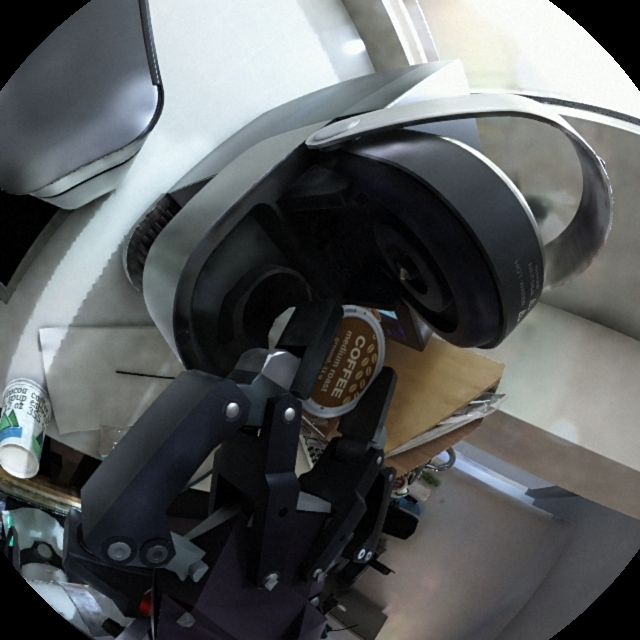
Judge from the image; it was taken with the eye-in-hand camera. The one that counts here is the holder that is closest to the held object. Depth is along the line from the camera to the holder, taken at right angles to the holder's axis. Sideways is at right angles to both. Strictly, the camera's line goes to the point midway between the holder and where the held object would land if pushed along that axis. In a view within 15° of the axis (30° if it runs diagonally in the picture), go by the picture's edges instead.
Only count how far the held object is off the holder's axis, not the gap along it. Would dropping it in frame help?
No
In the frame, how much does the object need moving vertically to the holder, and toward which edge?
7.3 mm, toward the top edge
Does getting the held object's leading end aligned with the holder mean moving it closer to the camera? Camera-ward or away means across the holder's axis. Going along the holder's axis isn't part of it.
Yes
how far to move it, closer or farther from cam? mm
closer, 14.2 mm
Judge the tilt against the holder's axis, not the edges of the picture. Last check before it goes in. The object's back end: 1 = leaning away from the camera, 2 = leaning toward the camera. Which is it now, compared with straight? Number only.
2
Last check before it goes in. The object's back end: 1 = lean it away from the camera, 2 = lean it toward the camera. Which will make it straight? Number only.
1
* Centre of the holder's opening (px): (278, 313)
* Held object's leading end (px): (297, 338)
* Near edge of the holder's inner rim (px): (248, 296)
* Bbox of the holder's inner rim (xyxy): [242, 272, 309, 351]
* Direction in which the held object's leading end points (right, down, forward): [-0.53, -0.20, 0.82]
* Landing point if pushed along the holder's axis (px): (288, 333)
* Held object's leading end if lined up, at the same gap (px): (286, 317)
